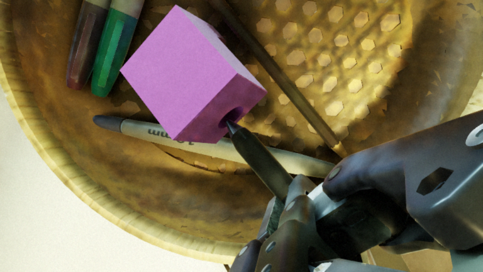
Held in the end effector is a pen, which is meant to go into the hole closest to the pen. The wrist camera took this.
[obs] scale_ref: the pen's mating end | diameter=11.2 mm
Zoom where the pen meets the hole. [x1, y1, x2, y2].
[190, 80, 300, 190]
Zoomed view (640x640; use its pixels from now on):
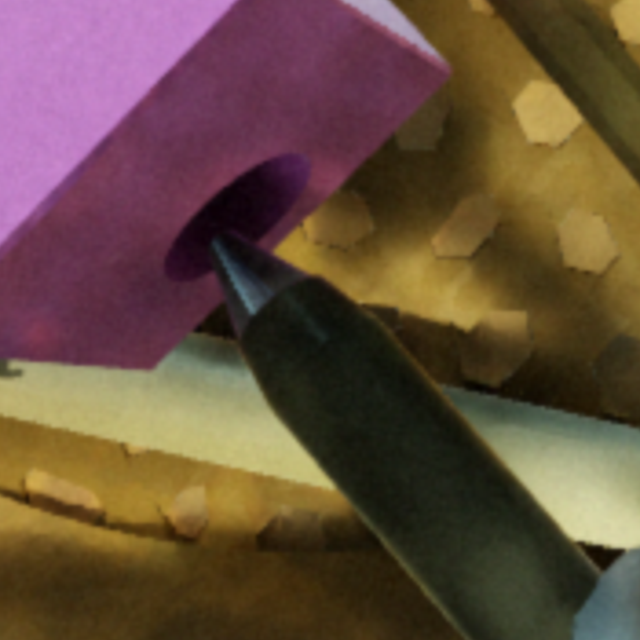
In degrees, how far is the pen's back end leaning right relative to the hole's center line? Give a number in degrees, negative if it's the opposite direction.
0.4
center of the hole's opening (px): [238, 218]
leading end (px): [217, 239]
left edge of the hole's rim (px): [167, 278]
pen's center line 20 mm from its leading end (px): [374, 423]
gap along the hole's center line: 0 mm
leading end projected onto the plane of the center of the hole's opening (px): [215, 236]
